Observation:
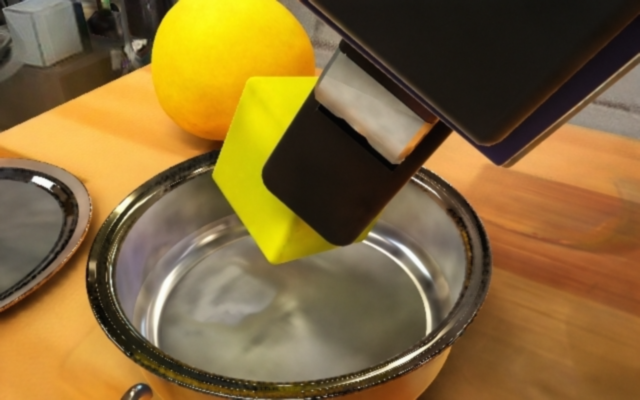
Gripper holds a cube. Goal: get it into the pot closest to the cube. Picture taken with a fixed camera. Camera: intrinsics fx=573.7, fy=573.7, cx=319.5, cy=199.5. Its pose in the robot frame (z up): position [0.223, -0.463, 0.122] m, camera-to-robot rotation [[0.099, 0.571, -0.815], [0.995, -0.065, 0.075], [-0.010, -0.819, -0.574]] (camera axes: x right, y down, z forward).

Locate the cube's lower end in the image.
(288, 210)
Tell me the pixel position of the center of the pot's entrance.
(291, 232)
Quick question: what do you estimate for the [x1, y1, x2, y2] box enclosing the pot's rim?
[95, 140, 483, 392]
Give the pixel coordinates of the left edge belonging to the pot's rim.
(99, 242)
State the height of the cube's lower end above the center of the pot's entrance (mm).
10
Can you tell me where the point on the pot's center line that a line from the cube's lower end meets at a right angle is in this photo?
(289, 200)
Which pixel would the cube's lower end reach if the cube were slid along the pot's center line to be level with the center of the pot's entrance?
(289, 242)
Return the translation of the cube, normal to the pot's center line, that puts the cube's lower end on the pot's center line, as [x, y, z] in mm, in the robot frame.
[-4.0, 0.6, 0.0]
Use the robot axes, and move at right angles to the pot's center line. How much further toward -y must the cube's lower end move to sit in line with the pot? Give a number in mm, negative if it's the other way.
-1
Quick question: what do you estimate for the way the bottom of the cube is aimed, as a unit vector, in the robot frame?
[-0.12, -0.38, -0.92]
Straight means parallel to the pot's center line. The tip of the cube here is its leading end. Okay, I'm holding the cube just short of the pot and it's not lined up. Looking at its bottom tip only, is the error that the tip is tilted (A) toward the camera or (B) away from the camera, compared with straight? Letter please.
B
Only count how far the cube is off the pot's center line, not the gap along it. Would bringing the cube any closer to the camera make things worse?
Yes
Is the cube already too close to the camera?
Yes
